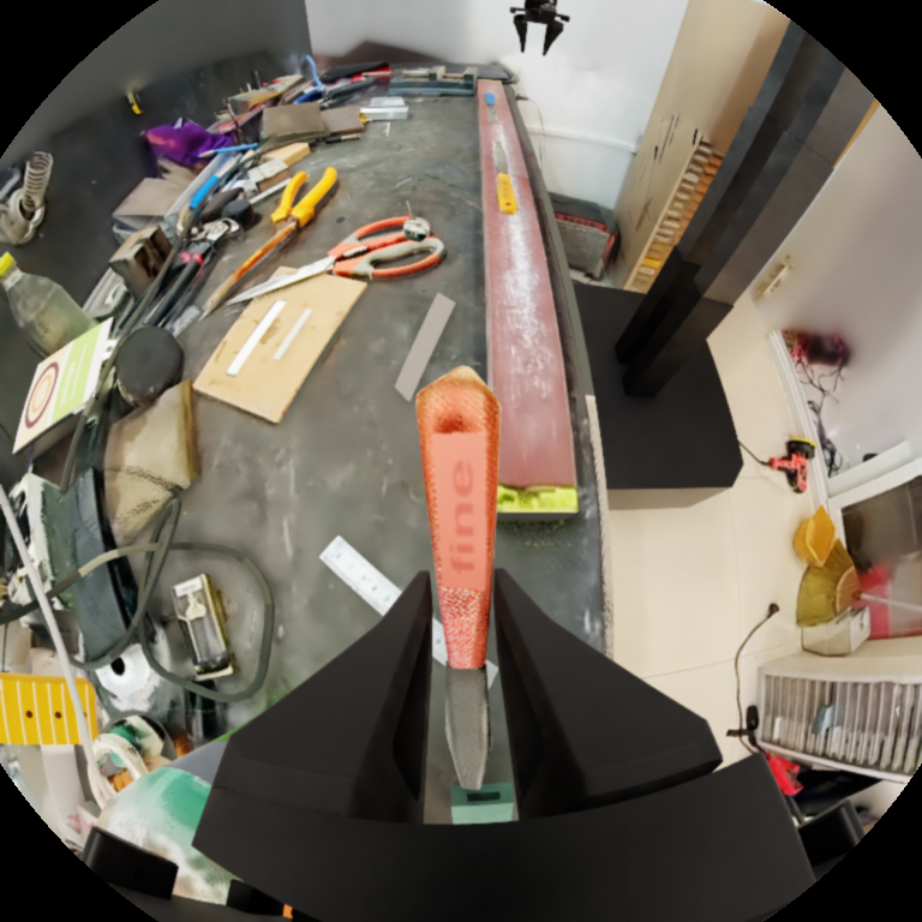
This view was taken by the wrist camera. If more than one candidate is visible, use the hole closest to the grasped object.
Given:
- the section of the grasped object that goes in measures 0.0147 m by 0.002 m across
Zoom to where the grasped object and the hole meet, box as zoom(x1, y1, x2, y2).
zoom(400, 710, 530, 840)
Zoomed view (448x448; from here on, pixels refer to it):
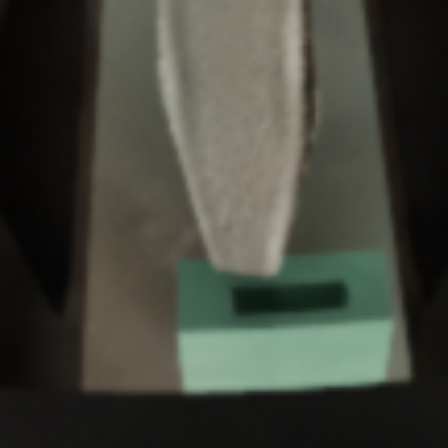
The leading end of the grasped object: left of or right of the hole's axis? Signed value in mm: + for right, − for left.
-6.3
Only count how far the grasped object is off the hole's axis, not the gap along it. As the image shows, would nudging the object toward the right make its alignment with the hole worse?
No
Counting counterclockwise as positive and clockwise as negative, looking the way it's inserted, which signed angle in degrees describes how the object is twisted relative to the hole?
-13°
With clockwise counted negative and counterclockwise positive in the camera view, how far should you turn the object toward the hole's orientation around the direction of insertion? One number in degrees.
+13°
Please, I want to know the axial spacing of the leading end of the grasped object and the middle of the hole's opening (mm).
16.1
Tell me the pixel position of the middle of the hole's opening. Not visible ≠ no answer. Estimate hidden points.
(289, 298)
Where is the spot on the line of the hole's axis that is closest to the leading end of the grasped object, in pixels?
(290, 251)
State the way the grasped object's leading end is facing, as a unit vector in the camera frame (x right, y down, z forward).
[0.03, 0.97, 0.25]
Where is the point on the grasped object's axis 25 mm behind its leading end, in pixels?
(243, 194)
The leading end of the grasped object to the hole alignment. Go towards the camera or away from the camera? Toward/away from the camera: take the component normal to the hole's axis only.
away
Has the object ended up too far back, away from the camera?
No
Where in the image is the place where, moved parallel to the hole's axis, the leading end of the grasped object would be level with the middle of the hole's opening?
(246, 317)
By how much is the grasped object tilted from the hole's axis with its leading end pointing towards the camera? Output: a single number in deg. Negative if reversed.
-4
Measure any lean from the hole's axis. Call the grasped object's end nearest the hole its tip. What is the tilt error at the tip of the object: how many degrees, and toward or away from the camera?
4° away from the camera
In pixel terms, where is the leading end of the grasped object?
(245, 270)
